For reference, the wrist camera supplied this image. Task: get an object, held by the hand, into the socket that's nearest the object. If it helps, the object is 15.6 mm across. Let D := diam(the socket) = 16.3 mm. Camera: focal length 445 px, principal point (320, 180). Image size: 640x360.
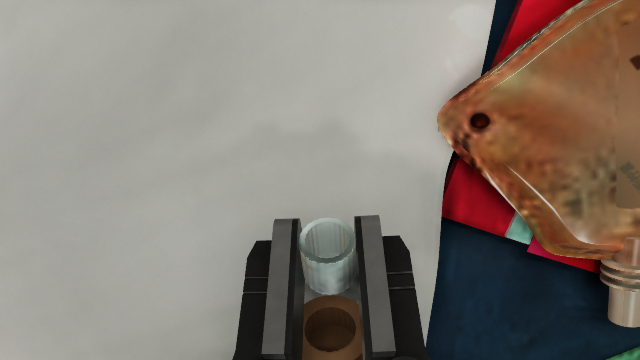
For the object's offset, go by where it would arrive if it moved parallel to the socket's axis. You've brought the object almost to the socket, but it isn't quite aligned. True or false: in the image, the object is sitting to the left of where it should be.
False

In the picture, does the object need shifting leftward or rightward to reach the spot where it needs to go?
It needs shifting leftward.

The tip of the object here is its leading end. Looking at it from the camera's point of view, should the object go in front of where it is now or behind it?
front

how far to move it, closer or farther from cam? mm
closer, 4.3 mm

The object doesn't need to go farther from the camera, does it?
No, it doesn't.

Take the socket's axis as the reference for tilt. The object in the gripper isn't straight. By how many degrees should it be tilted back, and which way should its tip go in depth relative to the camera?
10°, tip toward the camera

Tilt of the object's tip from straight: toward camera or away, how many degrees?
Away, 10°

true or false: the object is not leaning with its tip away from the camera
false
